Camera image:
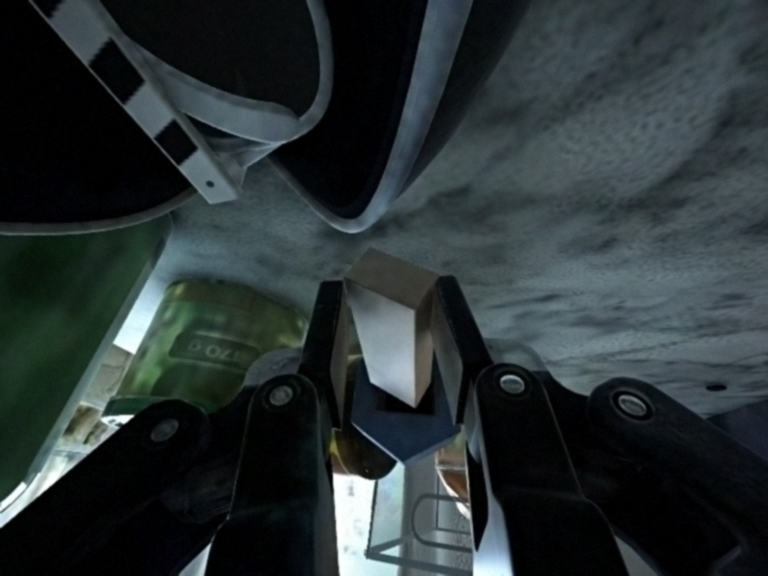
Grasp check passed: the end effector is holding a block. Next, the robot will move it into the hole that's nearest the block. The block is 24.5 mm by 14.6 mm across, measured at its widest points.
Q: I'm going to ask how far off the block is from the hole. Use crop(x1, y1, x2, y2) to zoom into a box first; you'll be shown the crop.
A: crop(310, 250, 520, 460)
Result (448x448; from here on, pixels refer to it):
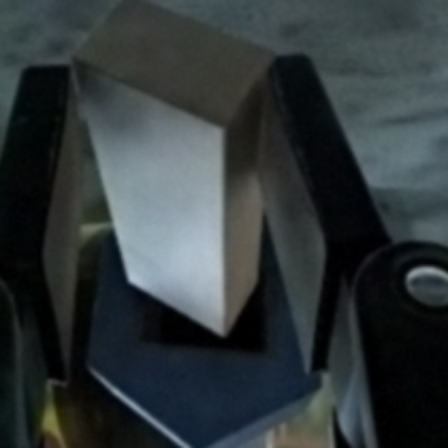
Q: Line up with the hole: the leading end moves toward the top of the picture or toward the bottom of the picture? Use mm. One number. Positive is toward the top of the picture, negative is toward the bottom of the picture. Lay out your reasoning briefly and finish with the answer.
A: Leading end at (192, 281), hole at (205, 306)
Gap along the axis ≈ 9.5 mm
Pushed straight in, it lands at (194, 292)
Its miss has a component of 13.8 px toward the top of the picture
Scale that way ≈ 4.46 px/mm
Offset = 13.8 / 4.46 = 3.1 mm
Answer: -3.1
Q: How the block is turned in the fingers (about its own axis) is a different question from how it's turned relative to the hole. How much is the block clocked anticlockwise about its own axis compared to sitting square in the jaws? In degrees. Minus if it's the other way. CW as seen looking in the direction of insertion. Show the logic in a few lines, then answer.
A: Across its leading end, its midline runs from (145, 254) to (242, 309)
Square in the fingers, that would run from (136, 285) to (248, 277)
So it's rolled about 35° clockwise
Answer: -35
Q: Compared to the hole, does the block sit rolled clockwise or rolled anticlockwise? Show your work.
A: Across its leading end, its midline runs from (145, 254) to (242, 309)
Matched to the hole, that would run from (136, 277) to (248, 285)
So it's rolled about 26° clockwise
Answer: Clockwise
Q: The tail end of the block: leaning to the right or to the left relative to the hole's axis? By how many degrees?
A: 1° right
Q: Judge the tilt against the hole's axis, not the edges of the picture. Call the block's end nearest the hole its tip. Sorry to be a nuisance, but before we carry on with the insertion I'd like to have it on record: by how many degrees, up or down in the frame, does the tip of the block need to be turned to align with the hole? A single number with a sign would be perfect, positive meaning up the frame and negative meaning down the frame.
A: +8°
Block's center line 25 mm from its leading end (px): (187, 227)
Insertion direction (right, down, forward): [0.09, 0.51, 0.85]
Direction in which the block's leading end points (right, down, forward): [0.07, 0.63, 0.77]
